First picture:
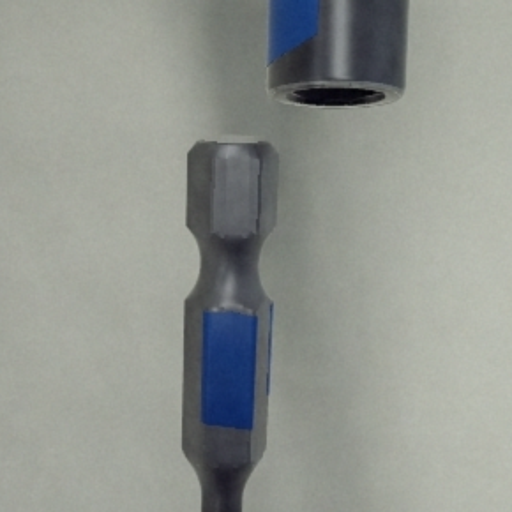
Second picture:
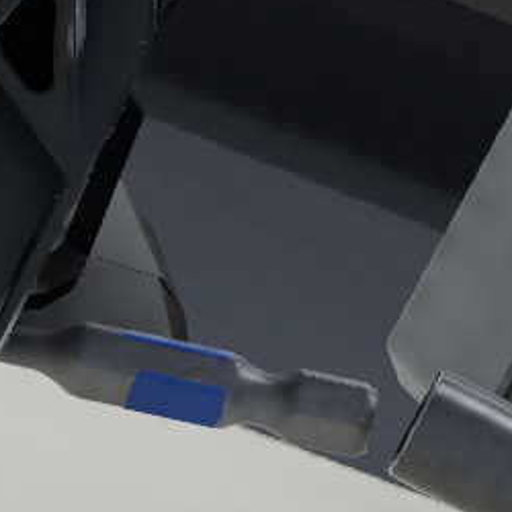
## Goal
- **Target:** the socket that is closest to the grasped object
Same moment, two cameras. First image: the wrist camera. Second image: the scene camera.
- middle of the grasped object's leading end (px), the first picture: (233, 138)
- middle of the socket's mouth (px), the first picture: (335, 97)
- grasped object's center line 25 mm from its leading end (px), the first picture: (223, 444)
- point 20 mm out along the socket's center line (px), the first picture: (325, 365)
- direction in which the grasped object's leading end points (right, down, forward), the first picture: [0.01, -0.94, -0.34]
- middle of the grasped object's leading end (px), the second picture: (372, 423)
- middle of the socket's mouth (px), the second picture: (414, 420)
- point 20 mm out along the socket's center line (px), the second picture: (206, 312)
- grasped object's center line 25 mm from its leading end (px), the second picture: (87, 361)
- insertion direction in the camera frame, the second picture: [0.88, 0.46, 0.10]
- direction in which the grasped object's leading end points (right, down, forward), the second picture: [0.97, 0.21, 0.10]
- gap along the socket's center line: 2.9 mm
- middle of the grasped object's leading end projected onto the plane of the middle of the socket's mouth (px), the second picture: (402, 438)
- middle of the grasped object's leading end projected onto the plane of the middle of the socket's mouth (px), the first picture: (234, 100)
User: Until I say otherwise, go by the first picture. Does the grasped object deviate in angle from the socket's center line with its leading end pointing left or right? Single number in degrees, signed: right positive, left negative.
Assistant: 1
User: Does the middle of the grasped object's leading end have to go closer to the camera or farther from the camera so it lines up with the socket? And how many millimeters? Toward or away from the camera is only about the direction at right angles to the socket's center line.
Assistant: closer, 1.6 mm
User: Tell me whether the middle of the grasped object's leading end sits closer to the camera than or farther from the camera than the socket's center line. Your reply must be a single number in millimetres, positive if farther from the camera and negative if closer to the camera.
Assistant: 1.6
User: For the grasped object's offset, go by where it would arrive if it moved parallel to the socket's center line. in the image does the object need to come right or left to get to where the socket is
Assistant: right
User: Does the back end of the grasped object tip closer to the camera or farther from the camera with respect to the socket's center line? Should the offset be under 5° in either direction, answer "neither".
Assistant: farther
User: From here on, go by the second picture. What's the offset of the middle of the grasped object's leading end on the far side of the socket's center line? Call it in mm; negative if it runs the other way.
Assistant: 7.5
